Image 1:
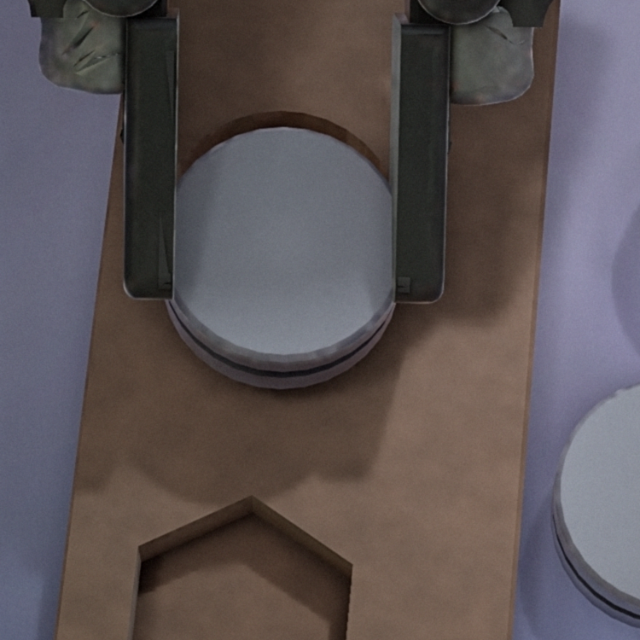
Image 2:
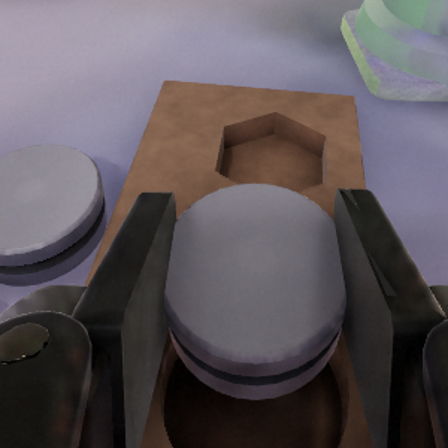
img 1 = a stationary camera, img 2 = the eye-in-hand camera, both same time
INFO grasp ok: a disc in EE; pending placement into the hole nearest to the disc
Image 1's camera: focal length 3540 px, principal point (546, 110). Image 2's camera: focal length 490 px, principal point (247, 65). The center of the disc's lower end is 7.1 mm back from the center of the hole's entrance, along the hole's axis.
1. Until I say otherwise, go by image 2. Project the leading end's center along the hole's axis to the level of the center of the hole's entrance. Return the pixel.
(253, 322)
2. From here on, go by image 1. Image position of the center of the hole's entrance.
(280, 223)
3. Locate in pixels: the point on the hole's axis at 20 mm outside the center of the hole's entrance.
(279, 177)
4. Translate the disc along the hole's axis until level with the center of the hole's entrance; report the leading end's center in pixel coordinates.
(281, 292)
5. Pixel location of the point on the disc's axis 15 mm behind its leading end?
(283, 243)
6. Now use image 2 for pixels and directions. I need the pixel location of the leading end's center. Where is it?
(254, 303)
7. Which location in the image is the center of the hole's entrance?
(254, 378)
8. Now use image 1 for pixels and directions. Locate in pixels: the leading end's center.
(280, 276)
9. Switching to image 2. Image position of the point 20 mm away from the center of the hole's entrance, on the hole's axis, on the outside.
(259, 325)
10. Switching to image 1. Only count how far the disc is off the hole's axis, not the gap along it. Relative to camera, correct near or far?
Far
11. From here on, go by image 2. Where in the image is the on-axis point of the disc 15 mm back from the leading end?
(254, 259)
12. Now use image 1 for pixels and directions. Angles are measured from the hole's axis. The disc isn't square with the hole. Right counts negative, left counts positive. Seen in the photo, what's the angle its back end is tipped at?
-2°
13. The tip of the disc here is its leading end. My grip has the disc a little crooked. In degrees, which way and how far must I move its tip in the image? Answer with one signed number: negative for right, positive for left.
-2°
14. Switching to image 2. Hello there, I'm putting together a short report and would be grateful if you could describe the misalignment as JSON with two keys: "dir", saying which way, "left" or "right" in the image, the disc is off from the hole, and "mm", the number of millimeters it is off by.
{"dir": "left", "mm": 1}
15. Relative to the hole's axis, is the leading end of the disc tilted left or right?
Right
